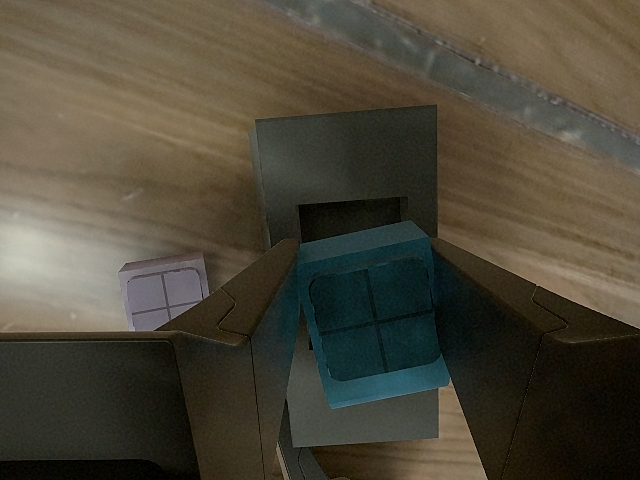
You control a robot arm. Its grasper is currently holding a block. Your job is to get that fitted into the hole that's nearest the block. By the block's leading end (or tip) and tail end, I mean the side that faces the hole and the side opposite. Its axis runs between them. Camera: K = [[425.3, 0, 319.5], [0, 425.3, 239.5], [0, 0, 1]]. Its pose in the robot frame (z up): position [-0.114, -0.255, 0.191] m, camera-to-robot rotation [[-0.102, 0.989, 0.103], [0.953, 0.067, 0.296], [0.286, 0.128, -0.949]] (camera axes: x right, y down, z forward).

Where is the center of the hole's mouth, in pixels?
(355, 277)

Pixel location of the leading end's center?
(370, 312)

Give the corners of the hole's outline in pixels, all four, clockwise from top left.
(295, 204), (407, 196), (411, 343), (309, 350)

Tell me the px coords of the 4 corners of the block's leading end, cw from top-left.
(296, 244), (411, 219), (438, 374), (333, 395)

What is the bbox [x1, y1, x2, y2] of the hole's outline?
[295, 196, 411, 350]

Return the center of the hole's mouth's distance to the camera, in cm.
14.1 cm

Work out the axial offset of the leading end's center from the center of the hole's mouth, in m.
0.021 m

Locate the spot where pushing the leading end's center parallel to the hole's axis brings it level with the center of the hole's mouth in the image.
(362, 284)

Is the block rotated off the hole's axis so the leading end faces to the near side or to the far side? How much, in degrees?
far side, 2°

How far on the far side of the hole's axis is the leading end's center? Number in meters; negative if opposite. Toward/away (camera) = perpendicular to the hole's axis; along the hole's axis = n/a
0.003

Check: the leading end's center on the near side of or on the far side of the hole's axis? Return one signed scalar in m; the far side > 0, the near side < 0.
0.003

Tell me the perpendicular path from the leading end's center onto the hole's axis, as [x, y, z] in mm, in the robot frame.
[-2.2, -2.6, -0.4]

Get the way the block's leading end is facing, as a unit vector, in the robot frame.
[-0.13, 0.27, -0.95]

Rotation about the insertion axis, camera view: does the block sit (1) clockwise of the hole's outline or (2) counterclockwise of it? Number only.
2

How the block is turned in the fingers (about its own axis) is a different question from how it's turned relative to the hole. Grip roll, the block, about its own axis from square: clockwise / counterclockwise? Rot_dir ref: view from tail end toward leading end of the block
counterclockwise

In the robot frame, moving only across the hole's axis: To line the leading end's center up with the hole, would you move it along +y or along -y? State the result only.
-y

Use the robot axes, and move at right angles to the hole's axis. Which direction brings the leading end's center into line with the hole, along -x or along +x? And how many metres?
-x, 0.002 m

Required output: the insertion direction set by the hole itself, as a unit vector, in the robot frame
[-0.17, 0.27, -0.95]

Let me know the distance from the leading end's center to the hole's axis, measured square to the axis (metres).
0.003 m
